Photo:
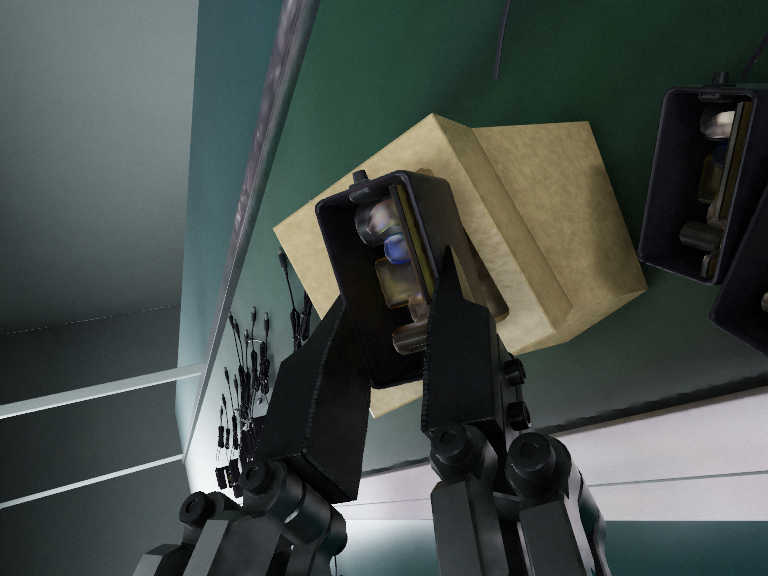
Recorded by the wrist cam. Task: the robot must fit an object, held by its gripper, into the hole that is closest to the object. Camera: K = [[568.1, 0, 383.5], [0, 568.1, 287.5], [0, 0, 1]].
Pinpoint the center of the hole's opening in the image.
(430, 261)
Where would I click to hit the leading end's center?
(432, 268)
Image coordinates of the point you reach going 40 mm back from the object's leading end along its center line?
(387, 283)
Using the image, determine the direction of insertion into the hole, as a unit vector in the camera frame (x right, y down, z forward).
[0.41, -0.15, 0.90]
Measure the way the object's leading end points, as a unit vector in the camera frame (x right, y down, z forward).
[0.35, -0.12, 0.93]
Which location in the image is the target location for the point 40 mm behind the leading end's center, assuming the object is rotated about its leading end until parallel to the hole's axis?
(377, 288)
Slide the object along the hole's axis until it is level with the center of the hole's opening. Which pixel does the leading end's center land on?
(433, 268)
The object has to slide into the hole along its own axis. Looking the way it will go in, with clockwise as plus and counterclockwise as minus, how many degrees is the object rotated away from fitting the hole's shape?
+12°
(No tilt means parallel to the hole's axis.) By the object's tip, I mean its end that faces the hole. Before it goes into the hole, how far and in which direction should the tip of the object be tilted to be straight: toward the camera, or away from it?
4° toward the camera
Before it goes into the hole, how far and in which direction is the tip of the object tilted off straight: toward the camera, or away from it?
4° away from the camera
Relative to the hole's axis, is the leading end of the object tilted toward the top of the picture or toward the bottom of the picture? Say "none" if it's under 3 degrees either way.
none
